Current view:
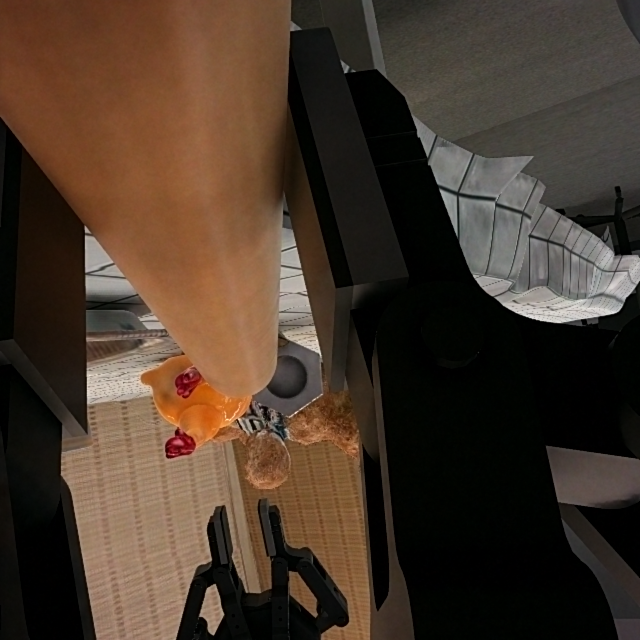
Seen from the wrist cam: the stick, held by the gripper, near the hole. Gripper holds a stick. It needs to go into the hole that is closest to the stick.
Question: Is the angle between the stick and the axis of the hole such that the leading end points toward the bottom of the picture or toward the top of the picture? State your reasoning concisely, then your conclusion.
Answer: Leading end at (238, 360)
50 mm back along its center line: (230, 333)
If it were straight, that would be at (214, 351)
The difference has a component of 18.1 px toward the top of the picture
At about 3.51 px/mm, that's 18.1 / 3.51 = 5.2 mm
Its rear end leans asin(5.2 / 50) = 6° that way, so its leading end points toward the bottom of the picture
Final answer: down

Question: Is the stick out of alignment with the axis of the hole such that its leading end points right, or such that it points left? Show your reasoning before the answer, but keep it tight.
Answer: Leading end at (238, 360)
50 mm back along its center line: (230, 333)
If it were straight, that would be at (214, 351)
The difference has a component of 15.3 px right
At about 3.51 px/mm, that's 15.3 / 3.51 = 4.4 mm
Its rear end leans asin(4.4 / 50) = 5° that way, so its leading end points left
Final answer: left

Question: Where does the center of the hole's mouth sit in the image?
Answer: (285, 376)

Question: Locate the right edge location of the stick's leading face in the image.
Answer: (277, 360)

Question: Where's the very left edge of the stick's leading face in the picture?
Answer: (200, 359)

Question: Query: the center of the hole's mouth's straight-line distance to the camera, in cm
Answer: 48.7 cm

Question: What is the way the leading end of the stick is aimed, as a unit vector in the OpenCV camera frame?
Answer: [-0.07, 0.21, 0.98]

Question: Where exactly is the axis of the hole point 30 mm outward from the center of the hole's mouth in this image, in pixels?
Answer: (282, 375)

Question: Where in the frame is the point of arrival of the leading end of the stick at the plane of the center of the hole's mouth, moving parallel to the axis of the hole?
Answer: (286, 376)
